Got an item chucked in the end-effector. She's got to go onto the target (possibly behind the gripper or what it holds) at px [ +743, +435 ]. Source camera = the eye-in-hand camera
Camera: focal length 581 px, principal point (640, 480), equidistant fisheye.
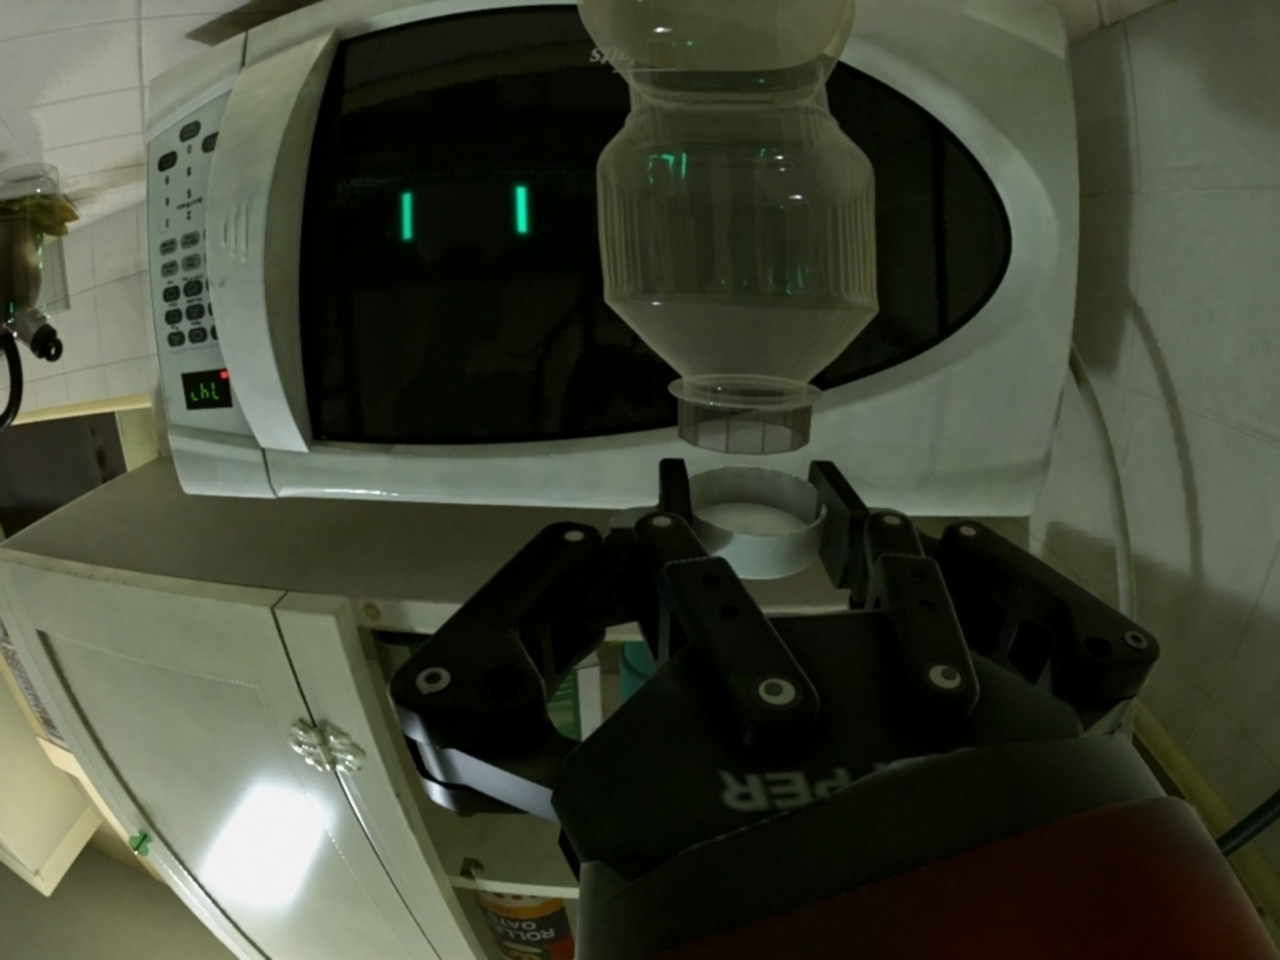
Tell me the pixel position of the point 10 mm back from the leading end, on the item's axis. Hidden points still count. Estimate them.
(750, 527)

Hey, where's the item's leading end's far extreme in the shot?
(755, 465)

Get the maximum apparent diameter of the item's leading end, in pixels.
147 px

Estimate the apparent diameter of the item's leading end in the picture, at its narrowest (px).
69 px

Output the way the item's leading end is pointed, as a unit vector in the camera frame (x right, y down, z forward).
[0.01, -0.89, -0.45]

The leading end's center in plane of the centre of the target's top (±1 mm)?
No

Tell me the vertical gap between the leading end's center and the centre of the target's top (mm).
17.2 mm

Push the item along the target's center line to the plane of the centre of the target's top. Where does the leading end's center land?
(758, 435)

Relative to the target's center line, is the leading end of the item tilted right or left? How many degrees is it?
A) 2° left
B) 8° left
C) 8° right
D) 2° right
D

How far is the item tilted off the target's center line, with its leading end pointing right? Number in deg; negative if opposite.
2

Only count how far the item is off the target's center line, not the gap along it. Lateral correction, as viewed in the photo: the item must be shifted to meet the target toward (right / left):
Left

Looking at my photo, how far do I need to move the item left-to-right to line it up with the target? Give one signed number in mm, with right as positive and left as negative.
-3.9 mm

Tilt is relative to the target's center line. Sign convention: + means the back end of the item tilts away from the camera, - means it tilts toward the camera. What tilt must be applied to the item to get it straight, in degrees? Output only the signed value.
-6

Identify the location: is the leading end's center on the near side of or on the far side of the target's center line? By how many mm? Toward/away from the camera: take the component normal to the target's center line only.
Far side, 0.8 mm
